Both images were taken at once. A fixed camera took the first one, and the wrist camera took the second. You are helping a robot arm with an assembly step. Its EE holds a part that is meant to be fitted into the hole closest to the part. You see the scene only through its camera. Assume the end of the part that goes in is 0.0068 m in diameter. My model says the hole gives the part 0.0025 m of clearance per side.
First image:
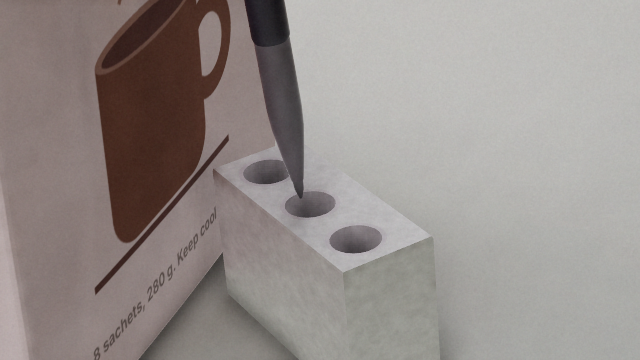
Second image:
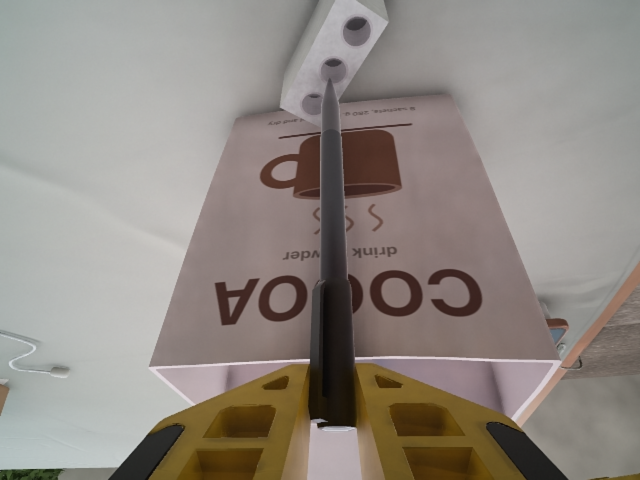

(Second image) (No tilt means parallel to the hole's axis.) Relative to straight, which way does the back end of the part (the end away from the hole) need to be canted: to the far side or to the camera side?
Camera side
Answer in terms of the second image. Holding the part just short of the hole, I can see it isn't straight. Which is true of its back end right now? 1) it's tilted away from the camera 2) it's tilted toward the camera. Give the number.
1
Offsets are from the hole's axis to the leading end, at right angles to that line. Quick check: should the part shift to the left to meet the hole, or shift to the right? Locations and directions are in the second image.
It should shift to the right.
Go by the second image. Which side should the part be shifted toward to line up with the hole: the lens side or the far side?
the lens side
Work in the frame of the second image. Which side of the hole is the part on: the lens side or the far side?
the far side
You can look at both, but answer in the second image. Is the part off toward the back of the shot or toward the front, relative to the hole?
Toward the back
